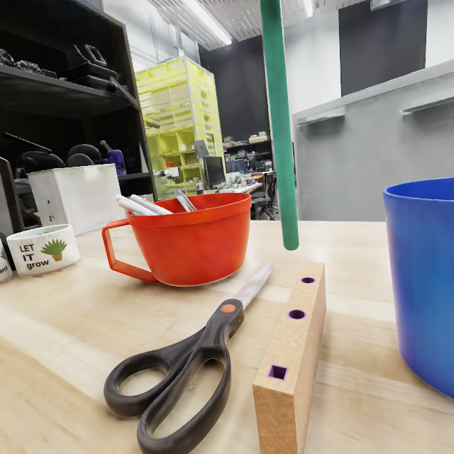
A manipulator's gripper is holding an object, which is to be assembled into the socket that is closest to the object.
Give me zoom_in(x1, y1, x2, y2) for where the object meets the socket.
zoom_in(210, 180, 380, 350)
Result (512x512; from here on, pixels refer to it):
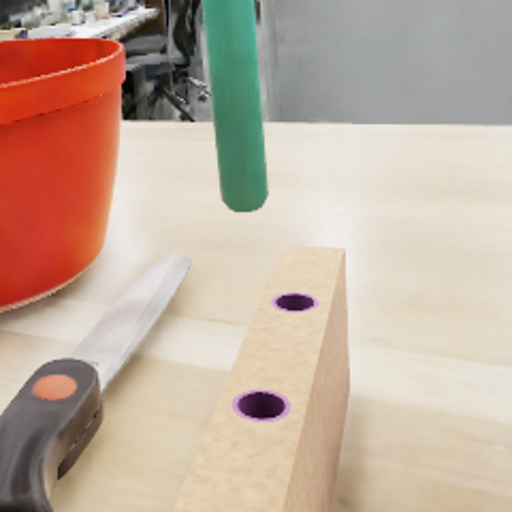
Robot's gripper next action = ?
Tilt the object's back end 4° away from the camera, pivoting on its bottom. Move the object 2.8 mm away from the camera. Then slide it straight in.
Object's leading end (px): (245, 205)
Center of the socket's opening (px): (261, 405)
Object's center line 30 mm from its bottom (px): (229, 16)
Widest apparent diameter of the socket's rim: 48 px
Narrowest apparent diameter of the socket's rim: 27 px
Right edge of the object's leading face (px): (269, 204)
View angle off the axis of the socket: 57°
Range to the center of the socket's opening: 14.7 cm
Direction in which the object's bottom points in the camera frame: [0.15, 0.95, 0.29]
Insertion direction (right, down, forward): [0.12, 0.96, 0.23]
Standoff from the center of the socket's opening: 37.1 mm
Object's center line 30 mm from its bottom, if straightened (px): (232, 13)
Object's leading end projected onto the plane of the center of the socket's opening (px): (259, 414)
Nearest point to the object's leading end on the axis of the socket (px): (247, 199)
